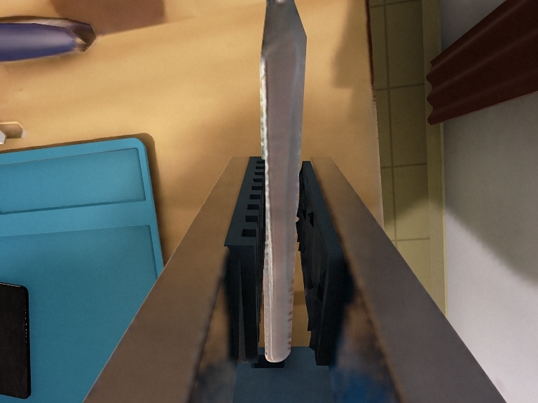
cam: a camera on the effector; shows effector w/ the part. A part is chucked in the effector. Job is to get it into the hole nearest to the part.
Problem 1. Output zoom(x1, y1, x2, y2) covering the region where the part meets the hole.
zoom(220, 280, 330, 390)
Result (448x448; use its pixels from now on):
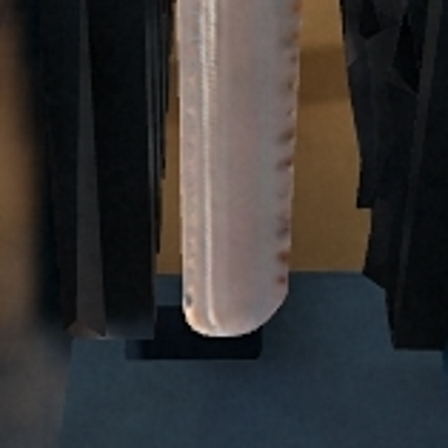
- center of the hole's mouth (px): (193, 332)
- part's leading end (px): (231, 328)
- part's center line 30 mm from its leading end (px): (235, 103)
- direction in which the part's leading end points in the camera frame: [0.00, 0.89, 0.45]

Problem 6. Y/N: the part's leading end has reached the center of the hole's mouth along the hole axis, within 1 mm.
yes
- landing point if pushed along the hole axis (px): (231, 330)
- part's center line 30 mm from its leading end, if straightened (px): (189, 105)
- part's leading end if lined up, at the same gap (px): (193, 329)

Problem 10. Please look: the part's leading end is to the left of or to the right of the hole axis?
right

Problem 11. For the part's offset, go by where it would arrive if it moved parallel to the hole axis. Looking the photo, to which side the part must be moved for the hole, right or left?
Left

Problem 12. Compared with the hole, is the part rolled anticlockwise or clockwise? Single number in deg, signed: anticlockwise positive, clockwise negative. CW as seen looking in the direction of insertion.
14

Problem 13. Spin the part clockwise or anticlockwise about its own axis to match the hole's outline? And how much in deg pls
clockwise, 14°

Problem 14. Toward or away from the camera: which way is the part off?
Toward the camera

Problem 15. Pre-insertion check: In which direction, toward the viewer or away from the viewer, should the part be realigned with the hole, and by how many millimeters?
Away from the viewer, 1 mm

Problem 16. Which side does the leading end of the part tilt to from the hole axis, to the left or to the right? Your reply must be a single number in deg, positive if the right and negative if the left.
-7

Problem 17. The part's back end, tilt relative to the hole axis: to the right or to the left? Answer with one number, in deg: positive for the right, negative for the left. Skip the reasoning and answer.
7
